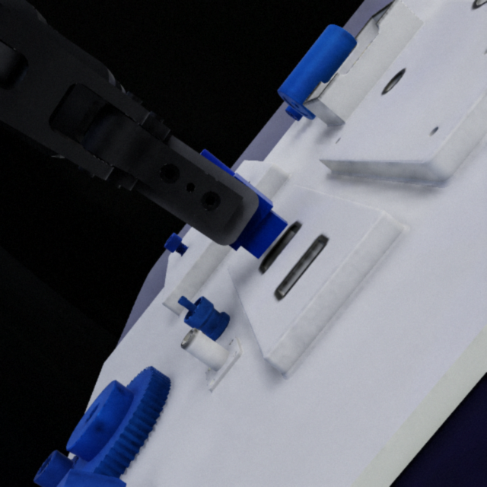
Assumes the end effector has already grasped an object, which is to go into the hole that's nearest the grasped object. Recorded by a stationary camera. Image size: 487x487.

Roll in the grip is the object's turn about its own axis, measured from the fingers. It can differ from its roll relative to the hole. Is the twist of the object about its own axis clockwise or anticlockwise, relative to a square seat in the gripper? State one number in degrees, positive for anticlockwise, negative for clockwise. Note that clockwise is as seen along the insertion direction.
-9
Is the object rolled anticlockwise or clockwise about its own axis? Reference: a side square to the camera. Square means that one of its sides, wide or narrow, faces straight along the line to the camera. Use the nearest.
clockwise
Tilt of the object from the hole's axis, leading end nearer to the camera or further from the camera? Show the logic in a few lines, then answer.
If it were straight, the object would be seen about 77° from end-on
It's seen about 81° from end-on
Its back end leans 81 - 77 = 4° further from the camera, so its leading end points nearer to the camera
So: nearer
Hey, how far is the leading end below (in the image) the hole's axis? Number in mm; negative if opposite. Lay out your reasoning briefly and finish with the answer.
Leading end at [272, 239], hole at [279, 246]
Gap along the axis ≈ 3.7 mm
Pushed straight in, it lands at [280, 245]
Its miss has a component of 1.3 px toward the top of the picture
Scale that way ≈ 2.7 px/mm
Offset = 1.3 / 2.7 = 0.5 mm
So: -0.5
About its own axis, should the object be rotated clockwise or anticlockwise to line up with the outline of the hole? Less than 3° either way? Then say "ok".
anticlockwise
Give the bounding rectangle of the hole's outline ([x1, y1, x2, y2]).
[262, 225, 298, 270]
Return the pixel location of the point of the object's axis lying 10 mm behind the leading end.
[251, 223]
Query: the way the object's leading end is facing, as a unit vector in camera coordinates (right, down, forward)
[0.78, 0.62, 0.11]
